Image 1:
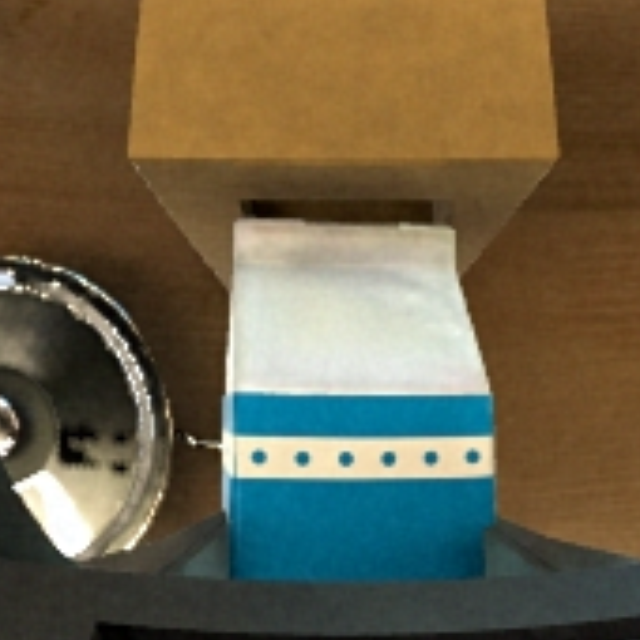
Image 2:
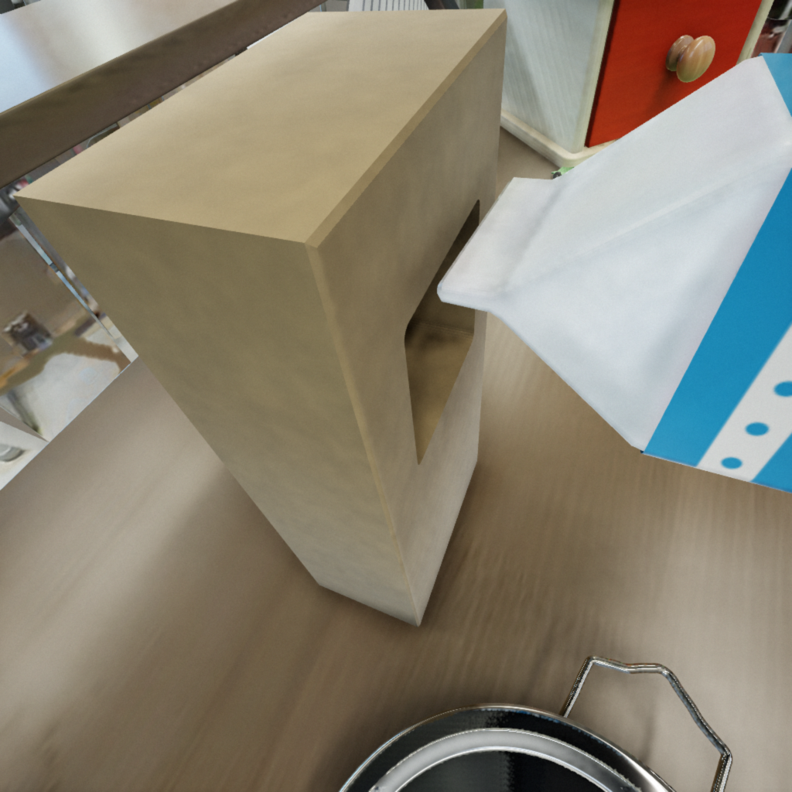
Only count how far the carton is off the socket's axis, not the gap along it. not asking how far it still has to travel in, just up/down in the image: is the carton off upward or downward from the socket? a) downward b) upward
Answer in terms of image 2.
b
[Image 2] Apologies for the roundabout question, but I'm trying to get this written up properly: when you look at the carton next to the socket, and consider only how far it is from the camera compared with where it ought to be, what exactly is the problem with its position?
It's too close to the camera
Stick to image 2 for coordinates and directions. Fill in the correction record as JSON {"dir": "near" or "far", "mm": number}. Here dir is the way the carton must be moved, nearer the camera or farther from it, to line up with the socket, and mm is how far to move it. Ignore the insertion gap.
{"dir": "far", "mm": 16}
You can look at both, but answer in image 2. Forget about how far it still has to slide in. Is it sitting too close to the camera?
Yes
